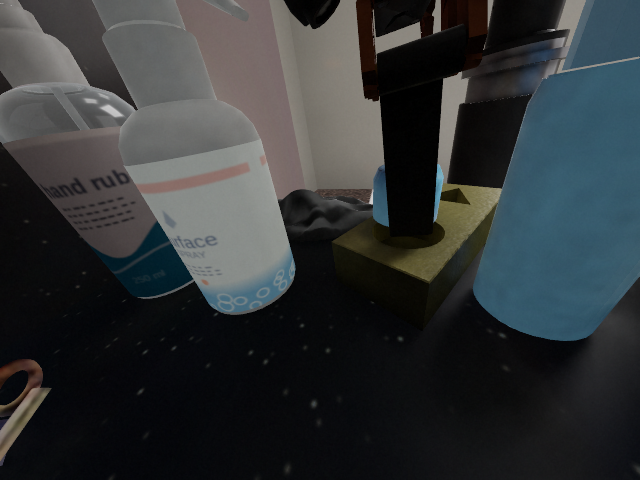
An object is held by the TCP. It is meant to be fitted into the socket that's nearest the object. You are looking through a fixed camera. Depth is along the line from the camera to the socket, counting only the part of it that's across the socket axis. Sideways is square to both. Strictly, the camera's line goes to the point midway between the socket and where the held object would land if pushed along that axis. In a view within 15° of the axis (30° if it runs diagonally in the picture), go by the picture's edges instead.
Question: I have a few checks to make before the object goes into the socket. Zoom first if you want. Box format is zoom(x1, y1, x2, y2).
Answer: zoom(320, 160, 480, 320)
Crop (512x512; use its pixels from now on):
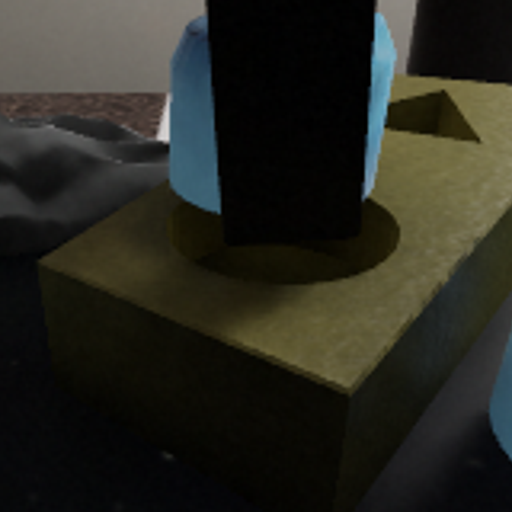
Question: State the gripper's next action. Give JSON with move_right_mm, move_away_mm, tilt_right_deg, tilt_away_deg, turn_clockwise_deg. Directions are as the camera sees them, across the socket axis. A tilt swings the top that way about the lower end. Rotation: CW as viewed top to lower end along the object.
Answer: {"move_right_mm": 2.4, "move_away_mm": -13.6, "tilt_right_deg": -2, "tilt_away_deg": 0, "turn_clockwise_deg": 0}
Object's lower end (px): (266, 174)
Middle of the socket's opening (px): (276, 224)
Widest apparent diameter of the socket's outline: 234 px
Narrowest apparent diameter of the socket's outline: 106 px
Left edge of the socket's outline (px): (167, 220)
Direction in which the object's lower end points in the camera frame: [0.13, 0.85, 0.52]
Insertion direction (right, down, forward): [0.15, 0.85, 0.51]
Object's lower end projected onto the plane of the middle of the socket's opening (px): (265, 192)
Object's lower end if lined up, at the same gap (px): (277, 205)
